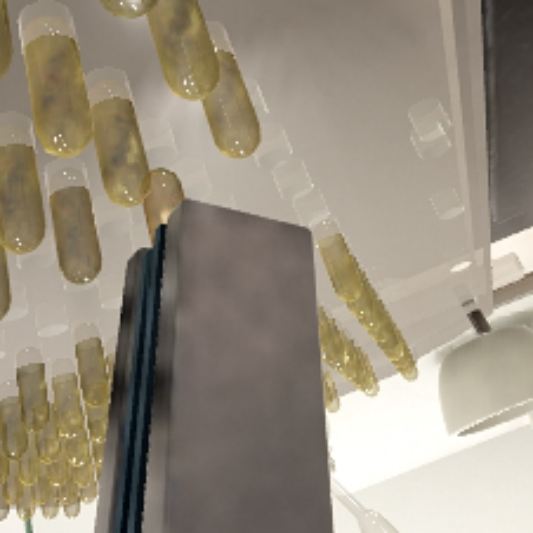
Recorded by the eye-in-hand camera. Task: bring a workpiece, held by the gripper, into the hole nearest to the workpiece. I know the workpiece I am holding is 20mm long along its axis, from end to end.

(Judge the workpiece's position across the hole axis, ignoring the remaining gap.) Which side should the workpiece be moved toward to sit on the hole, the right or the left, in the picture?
right
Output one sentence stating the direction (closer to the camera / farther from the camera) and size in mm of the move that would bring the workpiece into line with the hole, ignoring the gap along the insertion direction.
Move it 4 mm farther from the camera.
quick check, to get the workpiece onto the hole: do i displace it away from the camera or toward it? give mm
away from the camera, 4 mm
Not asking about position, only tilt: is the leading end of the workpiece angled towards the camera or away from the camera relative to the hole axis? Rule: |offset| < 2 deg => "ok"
Towards
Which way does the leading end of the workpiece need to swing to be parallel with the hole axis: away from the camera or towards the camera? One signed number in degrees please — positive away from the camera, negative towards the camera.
4.9
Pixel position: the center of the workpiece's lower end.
(156, 170)
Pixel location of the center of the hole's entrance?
(157, 157)
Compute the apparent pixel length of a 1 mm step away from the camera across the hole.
3.4
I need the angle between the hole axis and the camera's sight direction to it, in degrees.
58.7
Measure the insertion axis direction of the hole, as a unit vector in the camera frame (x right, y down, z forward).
[-0.30, -0.78, 0.55]
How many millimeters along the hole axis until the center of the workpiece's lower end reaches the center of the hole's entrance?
4 mm
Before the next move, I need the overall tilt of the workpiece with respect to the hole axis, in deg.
5.0
